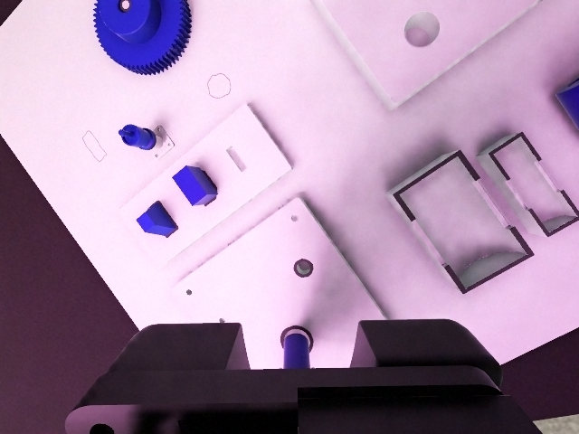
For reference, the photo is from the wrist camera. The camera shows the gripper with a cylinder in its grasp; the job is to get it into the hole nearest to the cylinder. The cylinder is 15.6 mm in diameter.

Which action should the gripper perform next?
Tilt the cylinder's tail end 11 degrees to the left and 11 degrees nearer to the camera, pivoting on its leading end. Move the cylinder 1.9 mm further from the camera. Then slide it straight in.
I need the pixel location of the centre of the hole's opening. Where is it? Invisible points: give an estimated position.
[296, 341]
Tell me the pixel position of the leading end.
[296, 342]
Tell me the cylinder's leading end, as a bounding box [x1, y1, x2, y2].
[283, 332, 308, 351]
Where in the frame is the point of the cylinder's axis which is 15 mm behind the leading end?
[296, 362]
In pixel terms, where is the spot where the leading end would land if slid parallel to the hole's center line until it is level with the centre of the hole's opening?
[296, 338]
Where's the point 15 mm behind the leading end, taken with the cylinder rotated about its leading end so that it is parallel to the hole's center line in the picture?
[292, 357]
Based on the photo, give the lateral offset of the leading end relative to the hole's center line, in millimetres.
1.9 mm
